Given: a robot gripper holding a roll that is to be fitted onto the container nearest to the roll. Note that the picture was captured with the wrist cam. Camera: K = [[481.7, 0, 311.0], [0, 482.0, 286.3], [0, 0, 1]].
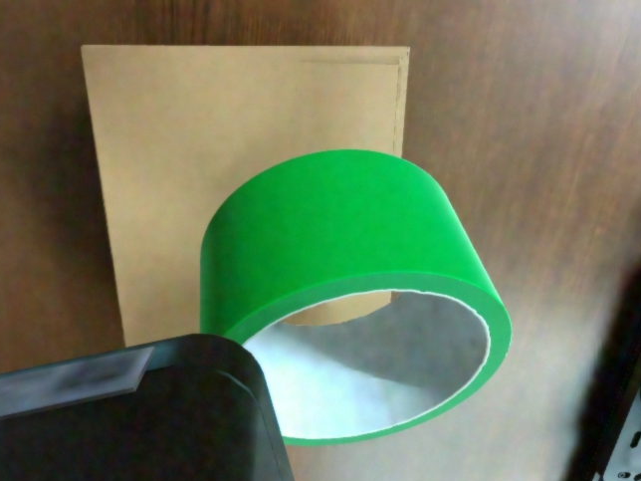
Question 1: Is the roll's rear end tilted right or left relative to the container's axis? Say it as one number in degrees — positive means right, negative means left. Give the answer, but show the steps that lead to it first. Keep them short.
Leading end at (330, 259)
30 mm back along its center line: (346, 326)
If it were straight, that would be at (339, 290)
The difference has a component of 7.8 px right
At about 3.24 px/mm, that's 7.8 / 3.24 = 2.4 mm
Its rear end leans asin(2.4 / 30) = 5° that way, so its leading end points left
Answer: 5
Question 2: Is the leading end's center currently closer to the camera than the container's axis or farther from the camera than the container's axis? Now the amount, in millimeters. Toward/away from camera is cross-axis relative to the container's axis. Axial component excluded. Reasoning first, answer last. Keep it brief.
Leading end at (330, 259), container at (256, 270)
Gap along the axis ≈ 58.5 mm
Pushed straight on, it lands at (318, 220)
Its miss has a component of 46.7 px closer to the camera
Scale that way ≈ 2.02 px/mm
Offset = 46.7 / 2.02 = 23.1 mm
Answer: Closer, 23.1 mm
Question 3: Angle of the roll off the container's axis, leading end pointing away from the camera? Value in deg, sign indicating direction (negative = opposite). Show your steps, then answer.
Leading end at (330, 259)
30 mm back along its center line: (346, 326)
If it were straight, that would be at (339, 290)
The difference has a component of 40.8 px farther from the camera
At about 2.97 px/mm, that's 40.8 / 2.97 = 13.7 mm
Its rear end leans asin(13.7 / 30) = 27° that way, so its leading end points closer to the camera
Answer: -27
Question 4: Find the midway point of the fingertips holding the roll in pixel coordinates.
(220, 355)
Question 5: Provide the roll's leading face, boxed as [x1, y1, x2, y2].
[200, 149, 453, 334]
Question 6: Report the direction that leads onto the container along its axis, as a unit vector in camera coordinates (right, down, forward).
[-0.06, -0.36, 0.93]
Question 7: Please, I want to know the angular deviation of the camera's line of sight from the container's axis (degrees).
20 degrees
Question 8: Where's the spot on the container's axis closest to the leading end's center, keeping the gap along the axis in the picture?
(249, 322)
